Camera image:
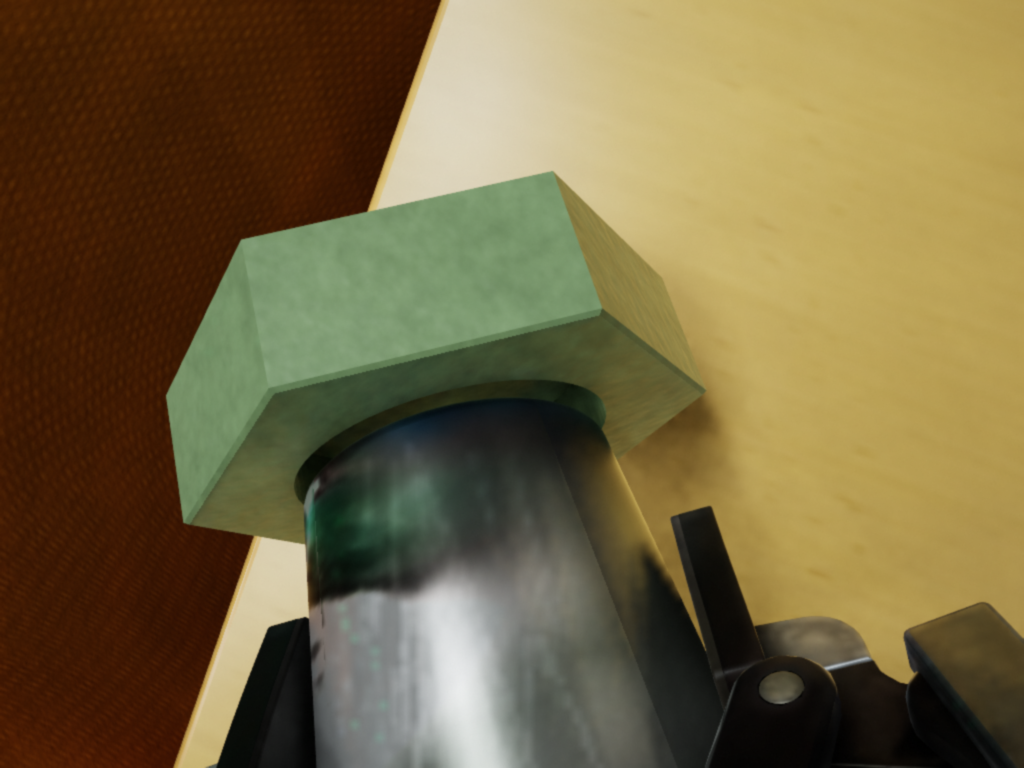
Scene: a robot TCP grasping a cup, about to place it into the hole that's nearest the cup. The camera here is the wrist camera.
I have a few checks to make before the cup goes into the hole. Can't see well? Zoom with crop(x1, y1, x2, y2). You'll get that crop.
crop(230, 138, 860, 768)
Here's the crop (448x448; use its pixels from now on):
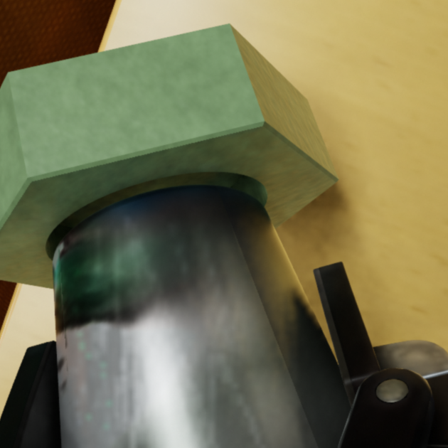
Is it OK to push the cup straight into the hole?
Not yet. Tilt the cup's back end 4.8° away from the camera, pivoting on its leading end. Then slide it straight in.
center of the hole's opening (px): (159, 227)
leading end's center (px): (160, 237)
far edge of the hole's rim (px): (168, 261)
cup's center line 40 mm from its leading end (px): (201, 399)
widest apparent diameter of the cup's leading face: 216 px
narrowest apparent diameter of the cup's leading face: 92 px
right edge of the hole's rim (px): (267, 198)
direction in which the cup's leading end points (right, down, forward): [-0.25, -0.84, 0.49]
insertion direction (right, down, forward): [-0.26, -0.87, 0.41]
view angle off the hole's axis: 69.0°
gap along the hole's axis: 2.9 mm
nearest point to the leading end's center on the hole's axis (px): (162, 237)
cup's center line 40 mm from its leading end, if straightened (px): (204, 401)
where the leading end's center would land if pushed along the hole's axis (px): (157, 227)
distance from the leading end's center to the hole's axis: 0.5 mm
